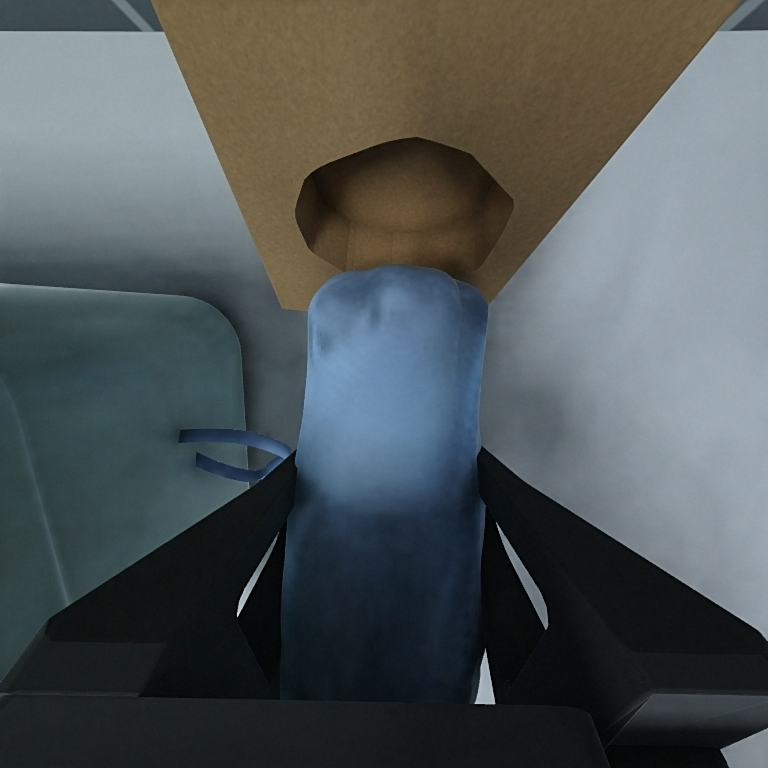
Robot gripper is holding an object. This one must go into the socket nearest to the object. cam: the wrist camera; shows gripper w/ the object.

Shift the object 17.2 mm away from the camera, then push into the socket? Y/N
No. That move goes the wrong way. Tilt the object's back end 10° toward the camera, pivoting on its leading end. Move the object 17.2 mm toward the camera. Then push it straight in.
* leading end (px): (397, 286)
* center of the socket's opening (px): (401, 232)
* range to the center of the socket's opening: 10.0 cm
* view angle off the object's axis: 68°
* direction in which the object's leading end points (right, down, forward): [0.04, -1.00, 0.08]
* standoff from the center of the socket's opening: 6.1 mm
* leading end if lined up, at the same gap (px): (400, 251)
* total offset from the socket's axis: 17.2 mm
